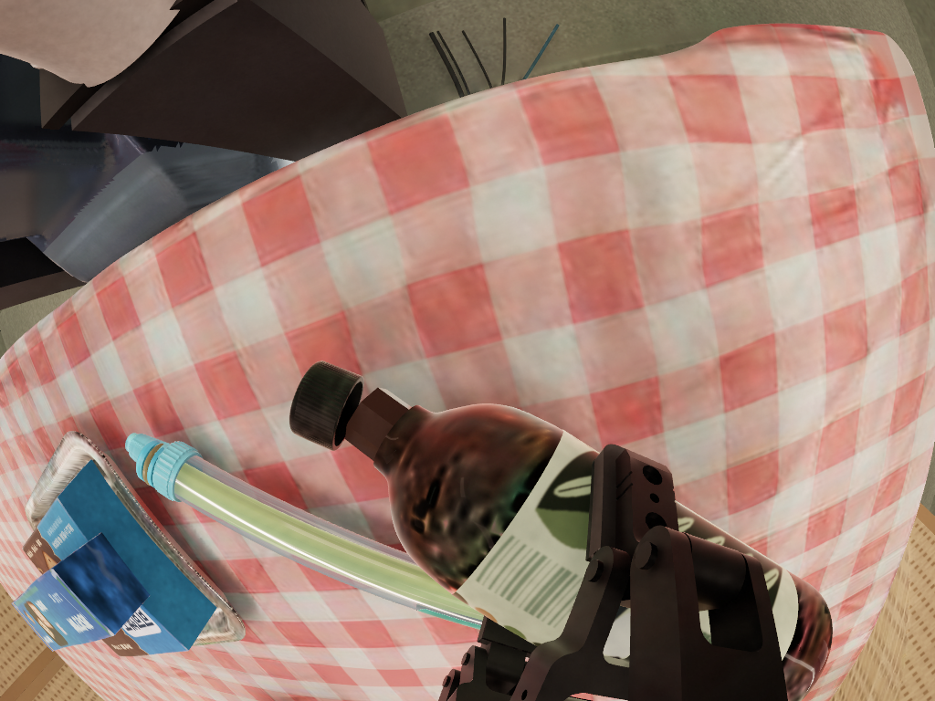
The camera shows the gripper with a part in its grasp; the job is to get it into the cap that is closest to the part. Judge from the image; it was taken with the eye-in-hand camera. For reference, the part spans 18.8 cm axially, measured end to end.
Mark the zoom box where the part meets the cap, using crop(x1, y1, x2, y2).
crop(260, 310, 540, 590)
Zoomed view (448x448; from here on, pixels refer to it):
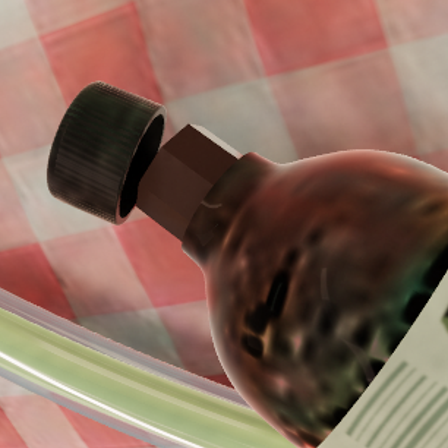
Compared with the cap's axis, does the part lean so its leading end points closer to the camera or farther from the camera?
farther
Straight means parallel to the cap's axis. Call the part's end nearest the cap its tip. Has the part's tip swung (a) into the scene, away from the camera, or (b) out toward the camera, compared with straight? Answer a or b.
a
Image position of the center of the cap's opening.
(142, 166)
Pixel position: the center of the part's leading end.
(169, 165)
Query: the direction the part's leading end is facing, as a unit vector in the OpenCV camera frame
[-0.82, -0.52, 0.22]
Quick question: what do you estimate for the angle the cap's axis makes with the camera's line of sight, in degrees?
79
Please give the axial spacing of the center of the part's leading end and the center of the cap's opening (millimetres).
5.7
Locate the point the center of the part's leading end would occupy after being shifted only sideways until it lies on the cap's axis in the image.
(165, 175)
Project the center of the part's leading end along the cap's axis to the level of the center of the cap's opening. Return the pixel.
(146, 156)
